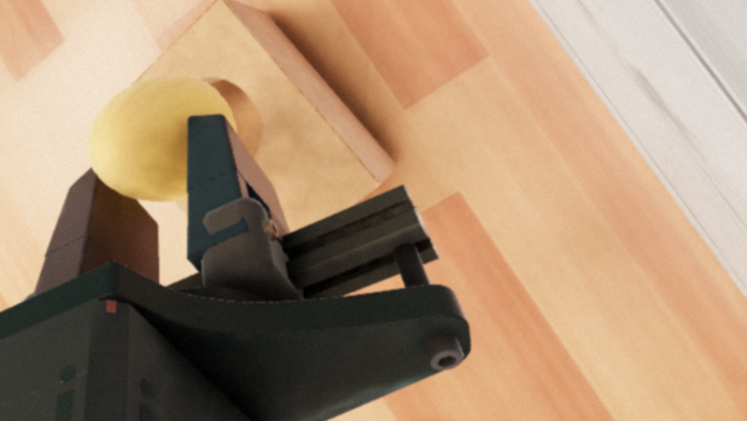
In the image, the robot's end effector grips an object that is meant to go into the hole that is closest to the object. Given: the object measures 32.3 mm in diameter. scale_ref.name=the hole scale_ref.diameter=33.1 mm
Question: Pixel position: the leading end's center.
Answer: (177, 136)
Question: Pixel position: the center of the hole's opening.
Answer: (208, 131)
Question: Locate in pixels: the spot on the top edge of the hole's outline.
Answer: (198, 77)
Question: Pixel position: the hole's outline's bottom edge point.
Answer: (218, 184)
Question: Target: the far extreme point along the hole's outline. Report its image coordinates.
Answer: (160, 140)
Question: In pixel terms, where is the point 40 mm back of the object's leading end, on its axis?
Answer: (114, 148)
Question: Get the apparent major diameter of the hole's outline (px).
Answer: 108 px
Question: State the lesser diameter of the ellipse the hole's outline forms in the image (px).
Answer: 101 px
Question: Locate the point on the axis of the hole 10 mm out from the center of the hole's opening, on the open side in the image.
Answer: (197, 133)
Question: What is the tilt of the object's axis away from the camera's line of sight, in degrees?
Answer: 20 degrees
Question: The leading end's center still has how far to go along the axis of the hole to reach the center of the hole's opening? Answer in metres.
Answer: 0.0320 m
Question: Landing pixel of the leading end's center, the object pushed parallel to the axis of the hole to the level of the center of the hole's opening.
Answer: (217, 129)
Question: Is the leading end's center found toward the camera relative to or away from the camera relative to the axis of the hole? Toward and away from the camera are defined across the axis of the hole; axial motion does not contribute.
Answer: Toward
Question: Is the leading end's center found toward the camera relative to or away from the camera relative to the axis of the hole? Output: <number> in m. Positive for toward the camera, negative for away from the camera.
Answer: 0.0030
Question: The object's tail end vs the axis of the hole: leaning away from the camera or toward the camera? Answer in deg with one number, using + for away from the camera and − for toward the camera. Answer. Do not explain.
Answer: -3
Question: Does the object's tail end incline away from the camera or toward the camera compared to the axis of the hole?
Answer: Toward
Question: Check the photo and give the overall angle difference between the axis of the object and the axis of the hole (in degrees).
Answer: 3 degrees
